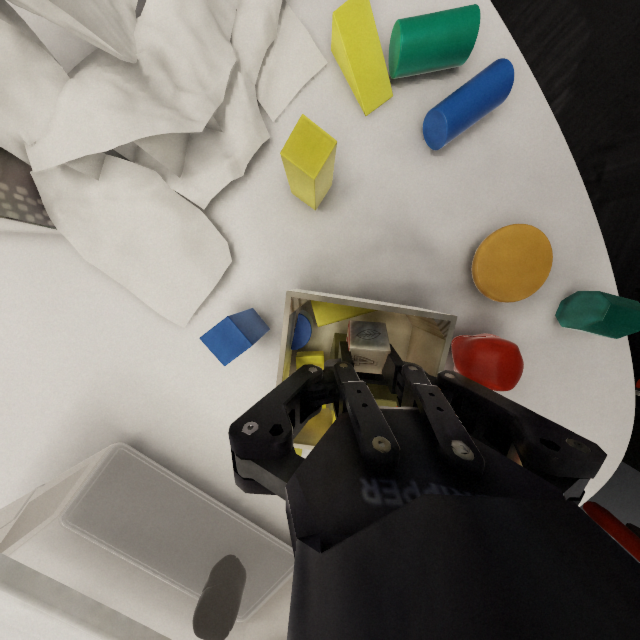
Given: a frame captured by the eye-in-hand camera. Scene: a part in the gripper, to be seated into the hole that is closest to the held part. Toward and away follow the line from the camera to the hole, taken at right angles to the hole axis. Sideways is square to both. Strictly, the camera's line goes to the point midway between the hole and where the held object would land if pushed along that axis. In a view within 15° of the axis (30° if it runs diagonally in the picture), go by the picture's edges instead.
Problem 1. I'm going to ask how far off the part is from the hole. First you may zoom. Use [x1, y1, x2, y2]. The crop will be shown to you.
[300, 310, 400, 410]
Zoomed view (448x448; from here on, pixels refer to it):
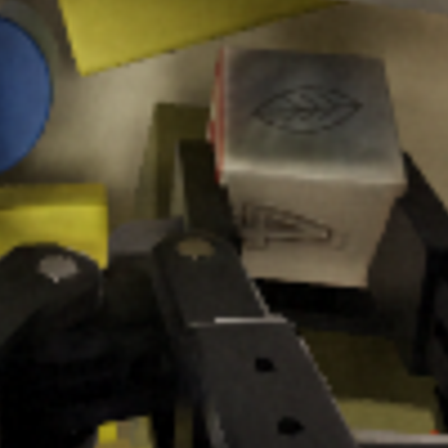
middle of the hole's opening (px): (275, 233)
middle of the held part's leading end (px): (280, 216)
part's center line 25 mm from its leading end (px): (301, 126)
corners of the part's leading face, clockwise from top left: (203, 151), (349, 163), (368, 290), (202, 275)
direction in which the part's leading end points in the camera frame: [-0.01, 0.75, 0.67]
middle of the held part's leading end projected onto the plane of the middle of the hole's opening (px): (274, 230)
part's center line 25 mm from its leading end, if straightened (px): (315, 129)

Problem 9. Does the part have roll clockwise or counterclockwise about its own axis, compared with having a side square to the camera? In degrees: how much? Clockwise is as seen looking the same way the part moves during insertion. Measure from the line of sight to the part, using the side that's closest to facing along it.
counterclockwise, 13°

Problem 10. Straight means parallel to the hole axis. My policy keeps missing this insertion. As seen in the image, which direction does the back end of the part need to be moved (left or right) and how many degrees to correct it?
Right, 5 degrees

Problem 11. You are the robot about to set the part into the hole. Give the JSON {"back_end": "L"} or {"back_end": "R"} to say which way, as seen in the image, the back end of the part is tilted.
{"back_end": "L"}

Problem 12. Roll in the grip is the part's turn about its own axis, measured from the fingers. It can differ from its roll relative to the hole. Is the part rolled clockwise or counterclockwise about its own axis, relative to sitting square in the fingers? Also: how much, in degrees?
clockwise, 3°
